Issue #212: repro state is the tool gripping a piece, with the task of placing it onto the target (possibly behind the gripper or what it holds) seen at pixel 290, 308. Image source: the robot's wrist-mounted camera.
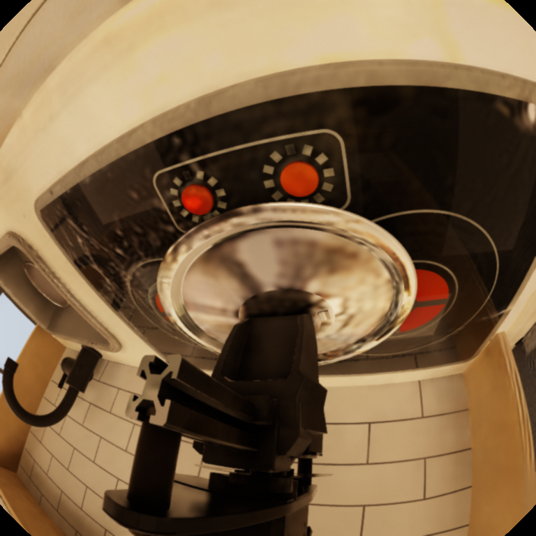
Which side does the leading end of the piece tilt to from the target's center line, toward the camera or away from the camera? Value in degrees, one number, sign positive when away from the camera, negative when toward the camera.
-1
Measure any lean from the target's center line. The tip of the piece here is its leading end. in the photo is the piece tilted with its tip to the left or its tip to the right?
left
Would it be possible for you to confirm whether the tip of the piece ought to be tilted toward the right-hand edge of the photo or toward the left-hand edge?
It ought to be tilted toward the right-hand edge.
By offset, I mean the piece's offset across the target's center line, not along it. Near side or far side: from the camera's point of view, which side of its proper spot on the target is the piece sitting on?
Near side
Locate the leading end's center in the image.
x=287, y=312
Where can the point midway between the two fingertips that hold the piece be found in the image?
x=277, y=323
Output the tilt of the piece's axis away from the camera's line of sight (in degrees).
56°
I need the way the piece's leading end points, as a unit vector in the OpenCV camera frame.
[0.06, -0.71, 0.70]
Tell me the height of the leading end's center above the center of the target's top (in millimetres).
17.3 mm
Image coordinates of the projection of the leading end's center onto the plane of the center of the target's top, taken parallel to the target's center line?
x=291, y=280
